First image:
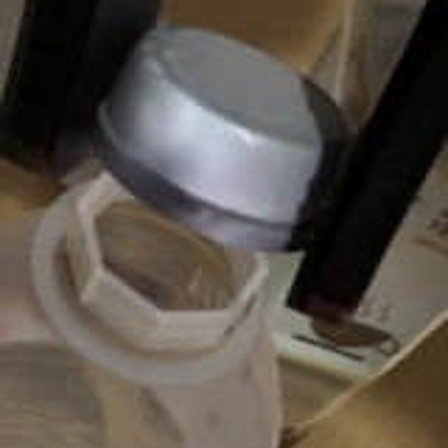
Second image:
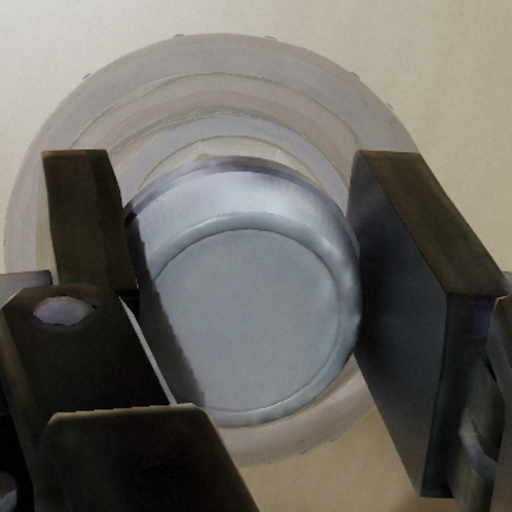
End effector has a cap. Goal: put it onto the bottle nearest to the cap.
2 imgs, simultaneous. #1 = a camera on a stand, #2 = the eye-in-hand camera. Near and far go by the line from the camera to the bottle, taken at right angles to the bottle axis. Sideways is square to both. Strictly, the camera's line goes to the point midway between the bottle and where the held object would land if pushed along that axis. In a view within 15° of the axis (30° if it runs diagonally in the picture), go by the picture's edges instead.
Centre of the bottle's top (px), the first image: [176, 235]
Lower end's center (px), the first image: [215, 176]
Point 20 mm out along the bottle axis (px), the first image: [235, 126]
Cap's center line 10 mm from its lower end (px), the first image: [247, 96]
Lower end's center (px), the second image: [226, 281]
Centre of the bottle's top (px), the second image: [229, 241]
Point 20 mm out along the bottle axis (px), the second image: [231, 238]
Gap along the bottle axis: 7.4 mm
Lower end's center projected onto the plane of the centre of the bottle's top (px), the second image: [225, 280]
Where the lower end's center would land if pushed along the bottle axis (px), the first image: [195, 212]
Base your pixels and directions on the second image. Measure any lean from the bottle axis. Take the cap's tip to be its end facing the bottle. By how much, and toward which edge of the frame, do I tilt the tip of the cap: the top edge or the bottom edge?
22° toward the bottom edge
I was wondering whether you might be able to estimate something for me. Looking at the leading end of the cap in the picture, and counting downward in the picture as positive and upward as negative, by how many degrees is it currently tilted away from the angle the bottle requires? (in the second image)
-22°
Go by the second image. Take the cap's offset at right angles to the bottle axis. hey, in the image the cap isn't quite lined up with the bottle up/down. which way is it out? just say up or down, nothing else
down
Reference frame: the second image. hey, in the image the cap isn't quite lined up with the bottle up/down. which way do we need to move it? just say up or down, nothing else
up
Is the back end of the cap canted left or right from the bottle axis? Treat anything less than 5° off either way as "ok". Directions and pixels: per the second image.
Right
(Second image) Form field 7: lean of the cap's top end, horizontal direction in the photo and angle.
Right, 7°
